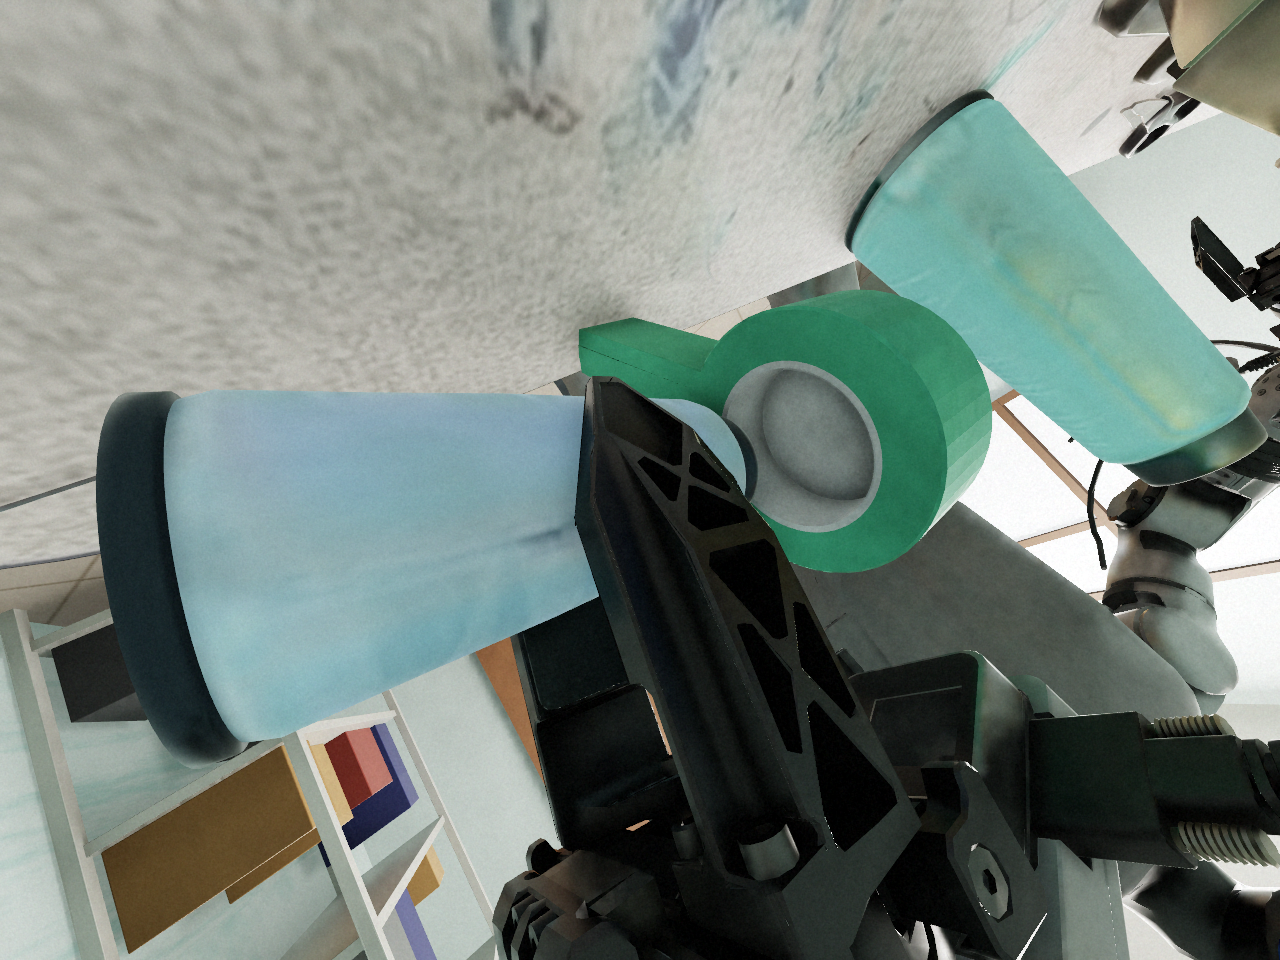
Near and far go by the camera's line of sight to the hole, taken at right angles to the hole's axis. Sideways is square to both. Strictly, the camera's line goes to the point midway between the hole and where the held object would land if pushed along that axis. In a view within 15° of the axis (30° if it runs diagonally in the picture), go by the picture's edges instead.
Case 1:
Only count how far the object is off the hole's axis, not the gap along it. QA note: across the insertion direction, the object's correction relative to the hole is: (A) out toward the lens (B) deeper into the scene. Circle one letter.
A
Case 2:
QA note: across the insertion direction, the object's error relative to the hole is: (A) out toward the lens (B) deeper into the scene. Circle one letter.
B
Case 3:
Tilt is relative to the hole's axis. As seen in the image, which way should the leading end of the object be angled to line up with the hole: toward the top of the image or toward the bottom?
top
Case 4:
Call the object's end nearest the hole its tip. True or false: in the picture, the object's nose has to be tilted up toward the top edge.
True
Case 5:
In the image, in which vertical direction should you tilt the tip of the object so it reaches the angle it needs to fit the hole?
Up
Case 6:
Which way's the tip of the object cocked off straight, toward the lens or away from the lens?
Away
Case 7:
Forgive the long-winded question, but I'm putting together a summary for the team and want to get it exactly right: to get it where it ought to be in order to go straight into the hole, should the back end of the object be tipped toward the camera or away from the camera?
Away
